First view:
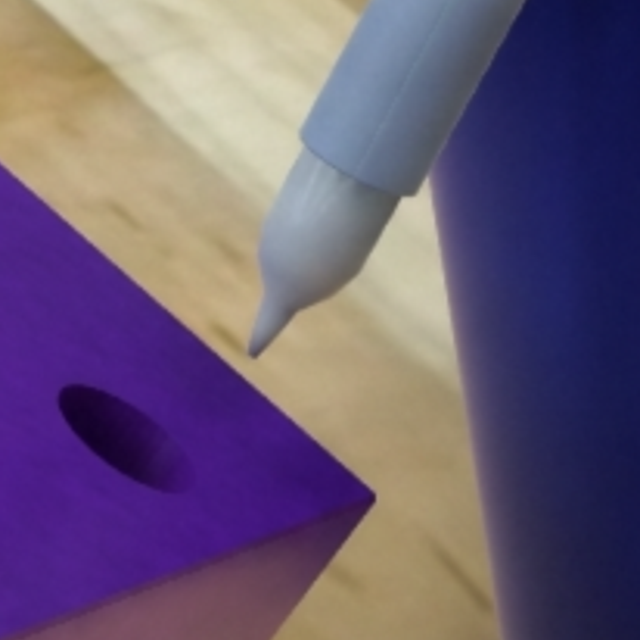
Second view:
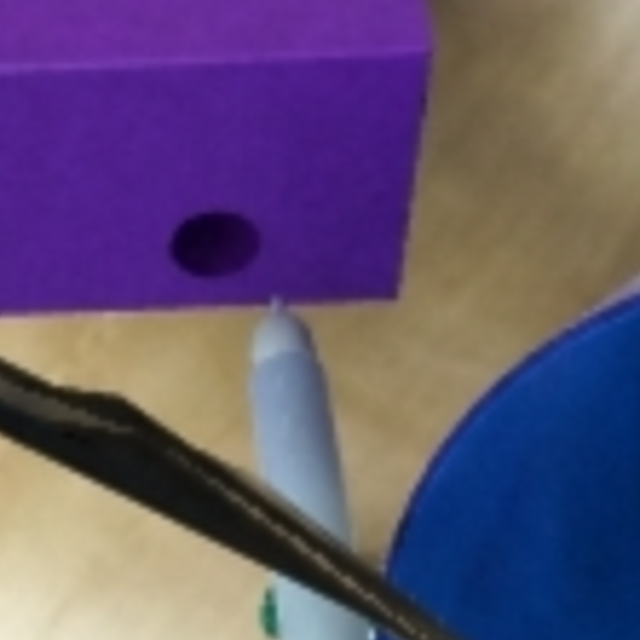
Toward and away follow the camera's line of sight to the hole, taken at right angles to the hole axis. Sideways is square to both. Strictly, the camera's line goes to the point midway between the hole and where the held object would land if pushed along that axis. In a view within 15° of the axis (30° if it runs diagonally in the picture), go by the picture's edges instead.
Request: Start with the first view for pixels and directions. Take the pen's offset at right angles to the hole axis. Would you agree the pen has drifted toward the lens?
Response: No

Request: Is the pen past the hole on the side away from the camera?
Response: Yes

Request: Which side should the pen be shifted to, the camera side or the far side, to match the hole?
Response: The camera side, 5.6 mm.

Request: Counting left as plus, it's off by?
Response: -3.2 mm

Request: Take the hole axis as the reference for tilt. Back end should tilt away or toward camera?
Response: toward

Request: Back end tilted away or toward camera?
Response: away

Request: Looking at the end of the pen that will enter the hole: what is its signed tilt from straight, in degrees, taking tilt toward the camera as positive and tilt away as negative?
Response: 2.0°

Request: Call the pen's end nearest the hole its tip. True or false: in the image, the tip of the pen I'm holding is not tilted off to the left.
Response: True

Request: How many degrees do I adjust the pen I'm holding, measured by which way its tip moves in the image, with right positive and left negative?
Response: -7.0°

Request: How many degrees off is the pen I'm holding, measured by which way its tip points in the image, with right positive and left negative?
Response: 7.0°
